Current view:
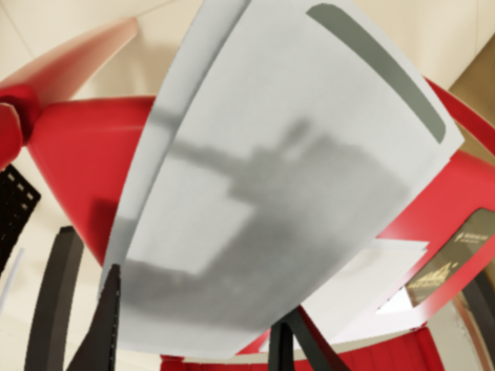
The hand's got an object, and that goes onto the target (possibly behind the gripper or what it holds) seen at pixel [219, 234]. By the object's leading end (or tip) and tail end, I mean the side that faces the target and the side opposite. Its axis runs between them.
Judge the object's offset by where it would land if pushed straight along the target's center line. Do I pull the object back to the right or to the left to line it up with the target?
left

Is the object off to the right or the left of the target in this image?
The right

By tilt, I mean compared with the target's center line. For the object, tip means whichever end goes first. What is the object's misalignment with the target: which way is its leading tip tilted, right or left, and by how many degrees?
Left, 2 degrees

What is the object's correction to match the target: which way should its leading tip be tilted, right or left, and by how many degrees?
Right, 2 degrees

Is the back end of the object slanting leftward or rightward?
It slants rightward.

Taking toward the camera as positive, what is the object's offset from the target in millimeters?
-1.2 mm

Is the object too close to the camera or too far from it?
Too far

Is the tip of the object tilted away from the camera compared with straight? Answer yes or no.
yes
